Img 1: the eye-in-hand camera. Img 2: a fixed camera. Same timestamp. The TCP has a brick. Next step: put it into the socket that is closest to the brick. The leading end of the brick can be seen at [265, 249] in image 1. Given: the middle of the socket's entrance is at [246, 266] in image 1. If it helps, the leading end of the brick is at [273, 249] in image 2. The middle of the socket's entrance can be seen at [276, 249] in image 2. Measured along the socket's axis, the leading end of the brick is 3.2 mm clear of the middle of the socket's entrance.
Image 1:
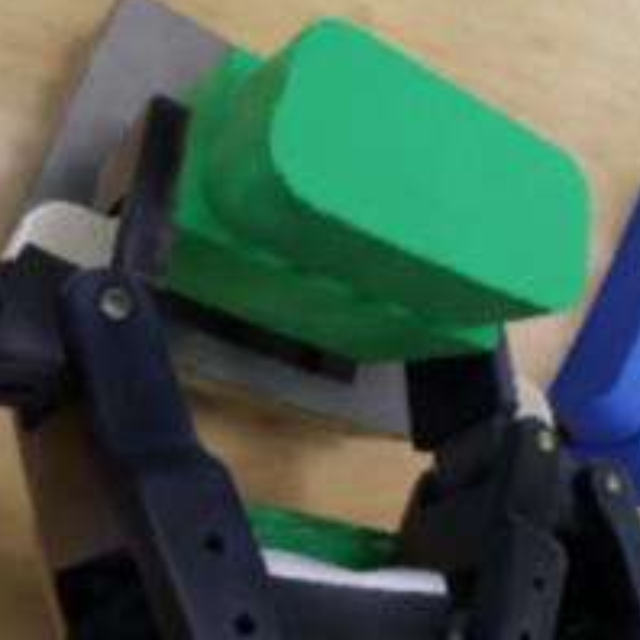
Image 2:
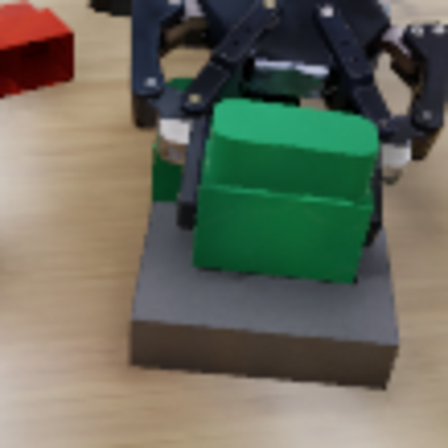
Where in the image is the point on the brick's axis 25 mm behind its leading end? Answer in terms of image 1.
[333, 225]
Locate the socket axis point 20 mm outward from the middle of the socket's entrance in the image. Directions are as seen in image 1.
[297, 251]
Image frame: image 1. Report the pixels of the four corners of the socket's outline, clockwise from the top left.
[134, 128], [383, 250], [352, 386], [73, 277]
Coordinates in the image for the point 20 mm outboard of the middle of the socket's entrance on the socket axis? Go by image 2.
[282, 210]
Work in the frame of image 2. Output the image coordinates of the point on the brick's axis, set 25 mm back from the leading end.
[282, 199]
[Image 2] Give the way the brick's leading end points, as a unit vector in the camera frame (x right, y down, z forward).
[-0.17, 0.68, 0.71]
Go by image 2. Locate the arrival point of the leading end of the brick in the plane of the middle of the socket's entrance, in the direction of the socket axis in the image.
[272, 255]
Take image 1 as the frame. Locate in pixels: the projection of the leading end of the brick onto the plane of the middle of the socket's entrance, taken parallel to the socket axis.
[258, 251]
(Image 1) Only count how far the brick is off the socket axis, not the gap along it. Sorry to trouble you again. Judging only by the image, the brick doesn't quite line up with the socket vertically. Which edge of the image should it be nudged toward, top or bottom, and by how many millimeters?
Bottom, 2.2 mm
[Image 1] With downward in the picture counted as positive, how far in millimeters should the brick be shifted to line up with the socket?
+2.2 mm
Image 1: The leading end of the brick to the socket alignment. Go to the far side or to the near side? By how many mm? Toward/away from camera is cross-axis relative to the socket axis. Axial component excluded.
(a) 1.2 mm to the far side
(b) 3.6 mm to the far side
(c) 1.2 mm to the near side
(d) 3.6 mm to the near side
d
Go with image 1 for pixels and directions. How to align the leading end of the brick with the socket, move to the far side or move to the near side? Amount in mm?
3.6 mm to the near side
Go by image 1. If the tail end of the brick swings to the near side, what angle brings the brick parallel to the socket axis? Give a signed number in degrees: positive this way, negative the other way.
-0.6
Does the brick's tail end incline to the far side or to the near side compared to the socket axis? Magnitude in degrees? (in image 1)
0.6 degrees to the near side
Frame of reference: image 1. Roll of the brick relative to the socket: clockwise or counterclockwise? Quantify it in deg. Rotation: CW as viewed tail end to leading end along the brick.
0.3 degrees counterclockwise
